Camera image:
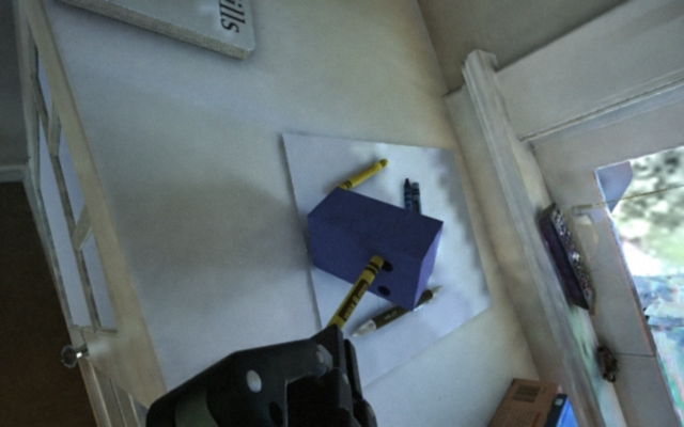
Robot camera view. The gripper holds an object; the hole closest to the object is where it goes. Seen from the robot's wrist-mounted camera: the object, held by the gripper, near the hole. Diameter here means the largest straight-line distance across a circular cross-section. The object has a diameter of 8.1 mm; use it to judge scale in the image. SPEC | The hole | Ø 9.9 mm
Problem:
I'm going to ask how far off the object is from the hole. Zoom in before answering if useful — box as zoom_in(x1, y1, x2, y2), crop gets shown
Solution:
zoom_in(340, 210, 450, 320)
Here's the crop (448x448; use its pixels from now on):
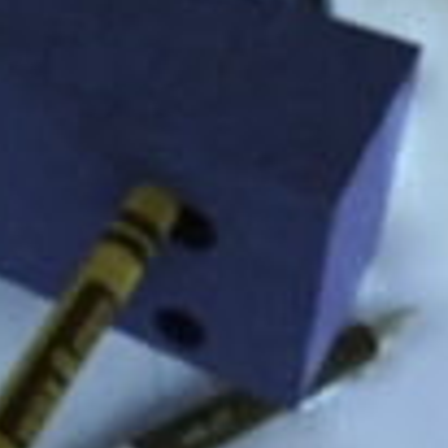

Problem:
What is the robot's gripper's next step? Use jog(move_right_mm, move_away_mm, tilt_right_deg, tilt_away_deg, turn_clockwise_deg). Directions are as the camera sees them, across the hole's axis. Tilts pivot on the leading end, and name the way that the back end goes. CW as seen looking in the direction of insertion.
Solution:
jog(6.5, 2.5, -1, -8, 0)

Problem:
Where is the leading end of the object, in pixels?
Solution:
[157, 199]

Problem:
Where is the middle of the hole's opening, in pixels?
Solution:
[188, 227]

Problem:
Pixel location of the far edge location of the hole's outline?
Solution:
[177, 243]

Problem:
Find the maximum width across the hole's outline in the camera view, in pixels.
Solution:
63 px

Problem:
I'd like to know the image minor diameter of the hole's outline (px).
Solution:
38 px

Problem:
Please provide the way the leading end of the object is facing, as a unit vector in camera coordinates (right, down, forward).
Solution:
[0.53, -0.65, 0.54]

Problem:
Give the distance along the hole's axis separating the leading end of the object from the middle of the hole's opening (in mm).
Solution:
0.7 mm

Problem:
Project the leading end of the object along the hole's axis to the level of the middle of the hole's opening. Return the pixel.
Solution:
[159, 196]

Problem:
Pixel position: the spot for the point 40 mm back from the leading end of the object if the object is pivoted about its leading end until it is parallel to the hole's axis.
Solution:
[32, 383]
